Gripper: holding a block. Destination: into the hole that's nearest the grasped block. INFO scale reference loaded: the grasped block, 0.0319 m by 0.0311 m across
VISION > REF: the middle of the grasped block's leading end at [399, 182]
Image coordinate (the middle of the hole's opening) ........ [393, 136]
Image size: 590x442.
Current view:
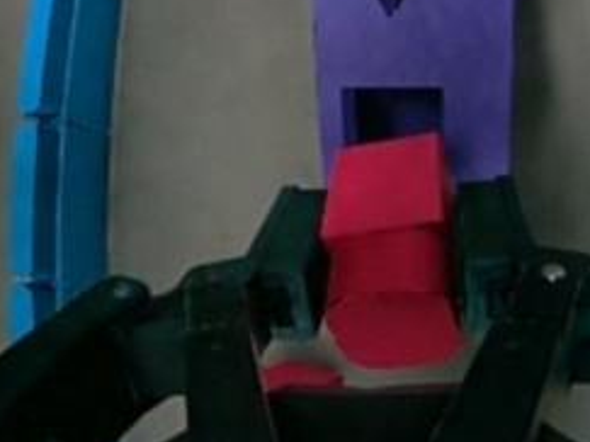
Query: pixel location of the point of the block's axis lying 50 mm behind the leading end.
[395, 306]
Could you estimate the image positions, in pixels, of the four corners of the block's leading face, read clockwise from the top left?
[335, 149], [438, 131], [459, 212], [364, 227]
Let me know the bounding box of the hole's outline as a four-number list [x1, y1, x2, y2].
[340, 87, 444, 182]
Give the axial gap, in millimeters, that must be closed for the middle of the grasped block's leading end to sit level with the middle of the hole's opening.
15 mm
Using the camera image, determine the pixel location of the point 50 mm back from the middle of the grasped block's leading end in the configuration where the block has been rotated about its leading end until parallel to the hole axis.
[390, 276]
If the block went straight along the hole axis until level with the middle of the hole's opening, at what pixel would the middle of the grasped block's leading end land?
[401, 162]
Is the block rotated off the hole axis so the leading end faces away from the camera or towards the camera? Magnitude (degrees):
towards, 11°
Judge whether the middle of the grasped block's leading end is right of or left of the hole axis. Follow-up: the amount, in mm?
right, 3 mm
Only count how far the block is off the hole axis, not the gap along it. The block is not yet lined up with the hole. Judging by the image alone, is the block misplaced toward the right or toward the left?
Toward the right
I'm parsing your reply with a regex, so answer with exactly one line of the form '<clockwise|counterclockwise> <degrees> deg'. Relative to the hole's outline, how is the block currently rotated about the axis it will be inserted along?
counterclockwise 12 deg
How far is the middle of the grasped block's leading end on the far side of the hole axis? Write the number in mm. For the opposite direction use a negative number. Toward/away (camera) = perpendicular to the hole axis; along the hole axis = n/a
9
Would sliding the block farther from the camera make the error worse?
Yes
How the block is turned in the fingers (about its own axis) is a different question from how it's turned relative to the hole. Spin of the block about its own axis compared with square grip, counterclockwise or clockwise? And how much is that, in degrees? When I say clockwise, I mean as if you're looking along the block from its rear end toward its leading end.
counterclockwise, 8°
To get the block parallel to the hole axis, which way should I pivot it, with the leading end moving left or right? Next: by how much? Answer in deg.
right, 2°
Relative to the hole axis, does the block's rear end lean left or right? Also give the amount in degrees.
right, 2°
